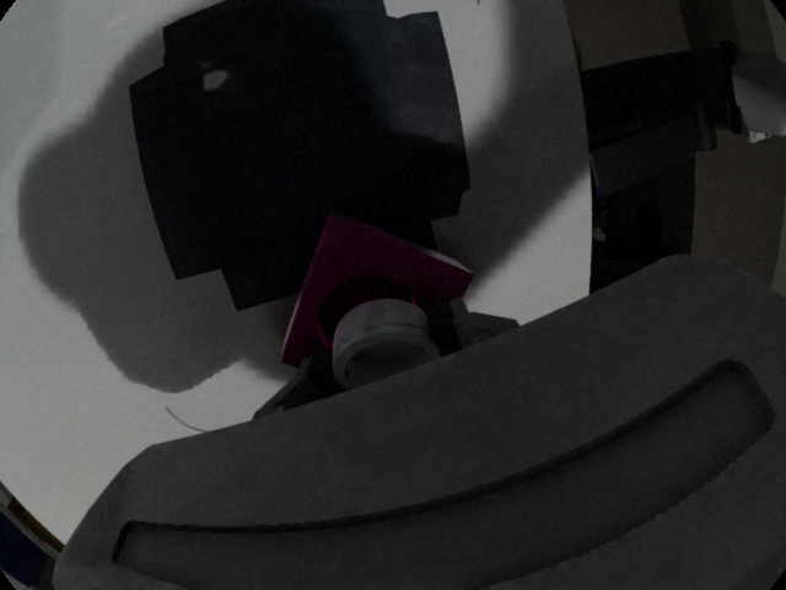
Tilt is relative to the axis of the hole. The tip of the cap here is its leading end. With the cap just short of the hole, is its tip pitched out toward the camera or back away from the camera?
Out toward the camera

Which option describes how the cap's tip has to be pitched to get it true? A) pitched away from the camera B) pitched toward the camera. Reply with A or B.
A

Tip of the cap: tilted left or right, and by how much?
Right by 6.3°

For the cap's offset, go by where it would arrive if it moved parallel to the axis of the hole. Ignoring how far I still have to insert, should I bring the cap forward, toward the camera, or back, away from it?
I should bring it forward.

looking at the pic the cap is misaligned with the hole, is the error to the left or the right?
to the right

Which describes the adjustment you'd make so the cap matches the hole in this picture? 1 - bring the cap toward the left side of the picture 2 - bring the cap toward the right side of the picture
1

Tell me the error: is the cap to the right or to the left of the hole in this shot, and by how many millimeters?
To the right, 4 millimeters
